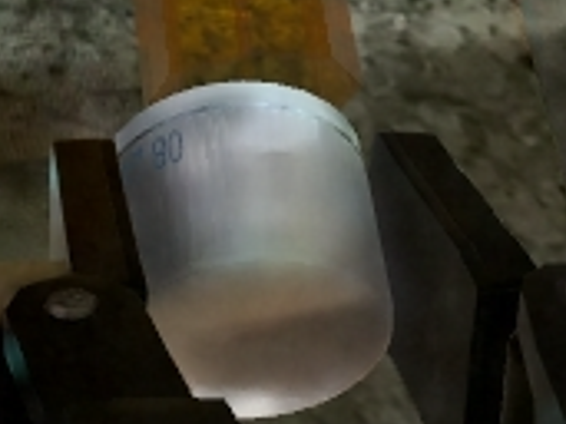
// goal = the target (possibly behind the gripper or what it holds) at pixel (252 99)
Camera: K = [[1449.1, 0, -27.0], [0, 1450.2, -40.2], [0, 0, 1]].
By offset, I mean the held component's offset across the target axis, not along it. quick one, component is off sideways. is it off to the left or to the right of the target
to the left
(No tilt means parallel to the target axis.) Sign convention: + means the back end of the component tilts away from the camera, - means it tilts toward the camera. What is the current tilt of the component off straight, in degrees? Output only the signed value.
-19
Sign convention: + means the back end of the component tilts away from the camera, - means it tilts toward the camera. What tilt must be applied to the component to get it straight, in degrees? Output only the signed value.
+19
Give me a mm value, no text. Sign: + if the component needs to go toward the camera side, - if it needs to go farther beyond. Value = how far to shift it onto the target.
3.4
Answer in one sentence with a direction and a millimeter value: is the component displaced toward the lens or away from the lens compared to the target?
It is displaced 3.4 mm away from the lens.
